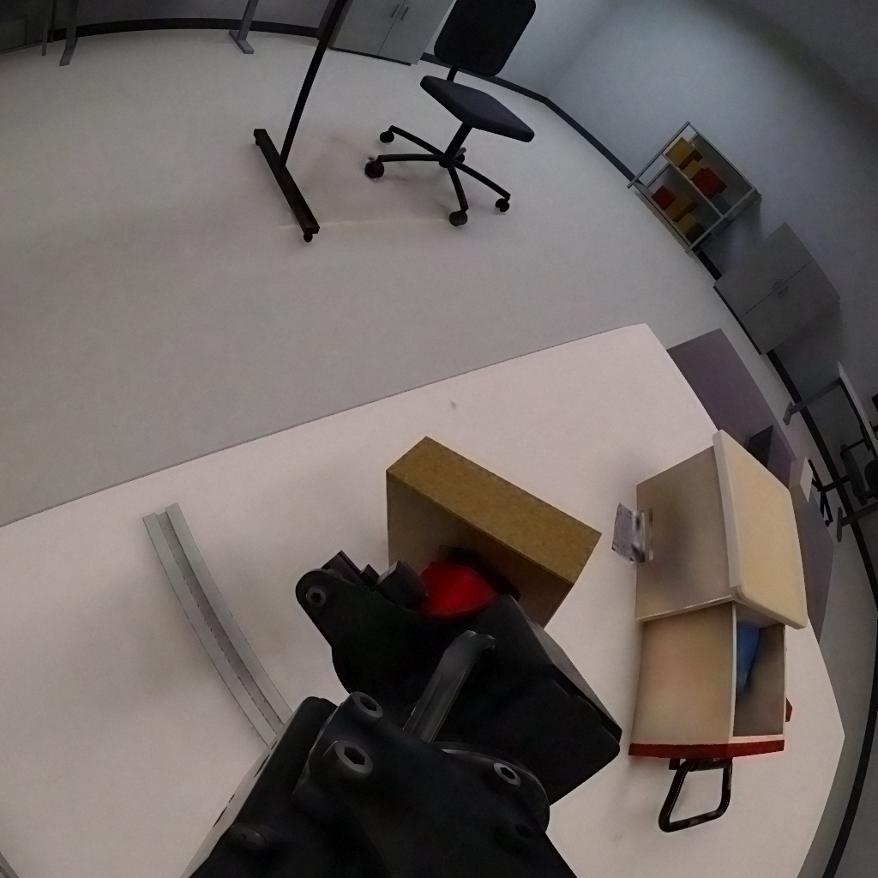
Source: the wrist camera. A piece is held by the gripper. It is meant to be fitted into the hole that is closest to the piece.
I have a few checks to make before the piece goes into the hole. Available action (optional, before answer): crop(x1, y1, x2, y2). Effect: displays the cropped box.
crop(380, 490, 540, 650)
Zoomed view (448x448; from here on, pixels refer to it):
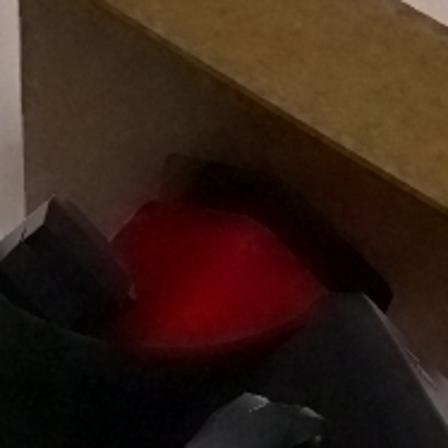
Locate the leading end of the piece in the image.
x=240, y=293
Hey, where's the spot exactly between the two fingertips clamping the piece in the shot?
x=150, y=395
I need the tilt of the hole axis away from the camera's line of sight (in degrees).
62°
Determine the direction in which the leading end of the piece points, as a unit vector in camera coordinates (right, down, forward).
[0.56, -0.47, 0.68]
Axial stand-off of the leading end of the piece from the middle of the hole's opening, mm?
6 mm
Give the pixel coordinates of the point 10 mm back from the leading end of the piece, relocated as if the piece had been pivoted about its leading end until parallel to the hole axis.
x=203, y=338
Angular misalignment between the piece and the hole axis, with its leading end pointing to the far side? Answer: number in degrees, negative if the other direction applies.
5
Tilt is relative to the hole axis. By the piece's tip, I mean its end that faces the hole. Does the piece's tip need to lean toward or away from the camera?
It needs to lean toward the camera.
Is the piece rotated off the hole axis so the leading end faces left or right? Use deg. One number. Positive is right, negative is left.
-1
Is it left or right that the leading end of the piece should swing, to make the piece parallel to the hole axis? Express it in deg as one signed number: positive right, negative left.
1
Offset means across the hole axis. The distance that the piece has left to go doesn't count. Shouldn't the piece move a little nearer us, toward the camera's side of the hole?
Yes
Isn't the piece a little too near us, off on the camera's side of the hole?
No
